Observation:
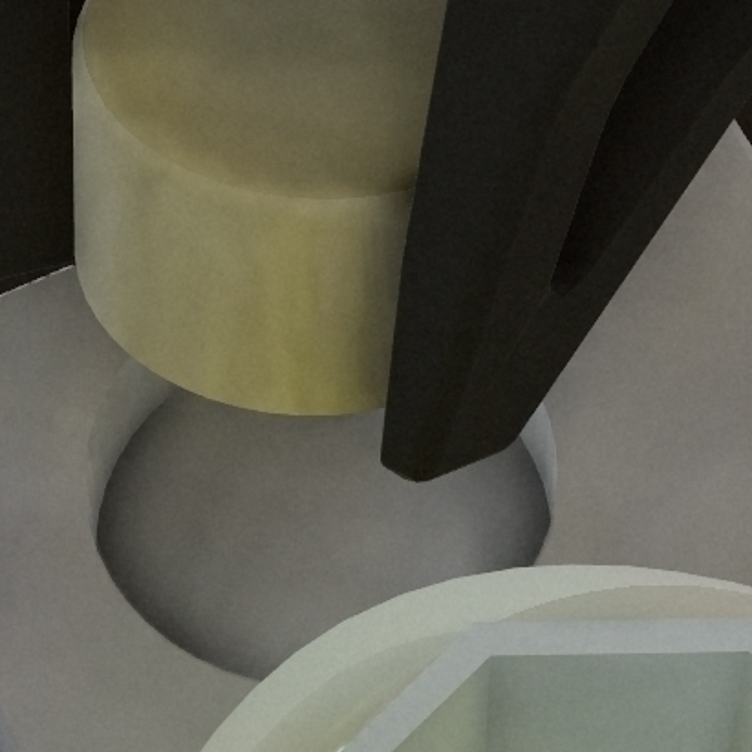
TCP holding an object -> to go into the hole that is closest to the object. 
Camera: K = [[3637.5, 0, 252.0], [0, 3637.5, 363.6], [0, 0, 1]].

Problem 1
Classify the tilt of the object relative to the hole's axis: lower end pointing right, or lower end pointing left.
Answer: left

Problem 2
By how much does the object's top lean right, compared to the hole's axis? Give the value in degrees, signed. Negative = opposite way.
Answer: 4

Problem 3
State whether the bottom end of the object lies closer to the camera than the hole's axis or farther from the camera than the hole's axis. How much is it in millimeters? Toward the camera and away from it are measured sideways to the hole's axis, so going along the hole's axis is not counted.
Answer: 0.3 mm farther

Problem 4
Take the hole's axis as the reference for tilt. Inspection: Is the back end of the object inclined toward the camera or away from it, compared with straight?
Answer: The back end is inclined 15° away from the camera.

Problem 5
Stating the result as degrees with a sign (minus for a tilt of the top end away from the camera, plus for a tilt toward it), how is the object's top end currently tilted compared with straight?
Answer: -15°
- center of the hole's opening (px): (320, 470)
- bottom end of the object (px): (309, 243)
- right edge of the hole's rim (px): (557, 459)
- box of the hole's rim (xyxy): [84, 268, 555, 685]
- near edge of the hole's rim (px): (330, 689)
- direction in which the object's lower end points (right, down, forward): [-0.02, 0.68, 0.73]
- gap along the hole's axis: 36.4 mm
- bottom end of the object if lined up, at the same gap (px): (309, 247)
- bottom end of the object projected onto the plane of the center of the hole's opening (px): (320, 467)
